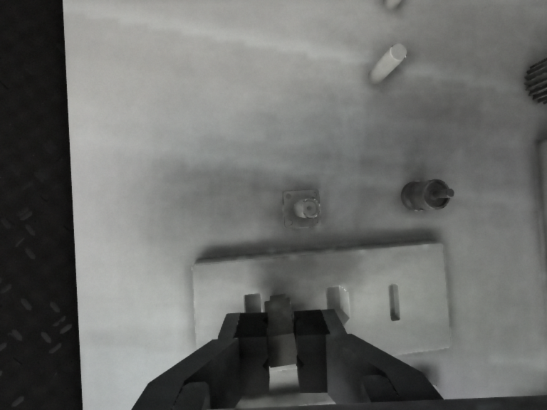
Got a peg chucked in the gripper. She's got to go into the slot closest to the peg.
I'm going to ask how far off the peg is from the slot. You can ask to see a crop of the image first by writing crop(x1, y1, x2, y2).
crop(230, 250, 360, 380)
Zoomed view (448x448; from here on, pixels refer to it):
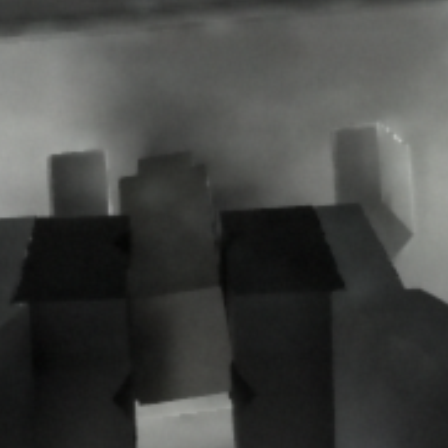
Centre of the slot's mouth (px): (82, 230)
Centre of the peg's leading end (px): (177, 228)
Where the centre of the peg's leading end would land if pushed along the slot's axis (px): (175, 221)
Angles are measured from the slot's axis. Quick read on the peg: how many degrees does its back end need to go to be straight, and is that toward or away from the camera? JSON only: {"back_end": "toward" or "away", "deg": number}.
{"back_end": "away", "deg": 2}
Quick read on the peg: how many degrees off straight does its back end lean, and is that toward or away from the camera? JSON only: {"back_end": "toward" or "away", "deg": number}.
{"back_end": "toward", "deg": 2}
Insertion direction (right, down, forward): [-0.11, 0.02, 0.99]
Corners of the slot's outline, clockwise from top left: (47, 154), (108, 148), (117, 305), (56, 312)
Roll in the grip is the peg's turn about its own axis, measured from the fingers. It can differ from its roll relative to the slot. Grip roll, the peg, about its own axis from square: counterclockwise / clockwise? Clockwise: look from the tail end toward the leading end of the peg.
Counterclockwise
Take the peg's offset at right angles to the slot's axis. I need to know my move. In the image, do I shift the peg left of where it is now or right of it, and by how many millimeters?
Left of it, 11.5 mm
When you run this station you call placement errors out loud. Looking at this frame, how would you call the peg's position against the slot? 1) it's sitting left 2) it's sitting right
2
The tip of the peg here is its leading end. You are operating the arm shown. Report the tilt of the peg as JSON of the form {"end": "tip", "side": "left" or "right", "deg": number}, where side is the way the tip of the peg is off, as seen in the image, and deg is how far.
{"end": "tip", "side": "right", "deg": 7}
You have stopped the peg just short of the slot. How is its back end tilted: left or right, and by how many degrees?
Left, 7°
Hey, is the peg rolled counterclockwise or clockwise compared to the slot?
Counterclockwise
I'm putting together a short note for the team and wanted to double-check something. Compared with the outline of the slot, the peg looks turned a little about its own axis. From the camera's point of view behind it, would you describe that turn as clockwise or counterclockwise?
Counterclockwise
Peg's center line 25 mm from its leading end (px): (179, 342)
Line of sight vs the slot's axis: 24°
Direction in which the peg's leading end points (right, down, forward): [0.02, 0.04, 1.00]
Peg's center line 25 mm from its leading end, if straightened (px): (214, 345)
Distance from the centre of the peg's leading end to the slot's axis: 11.7 mm
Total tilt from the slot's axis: 7°
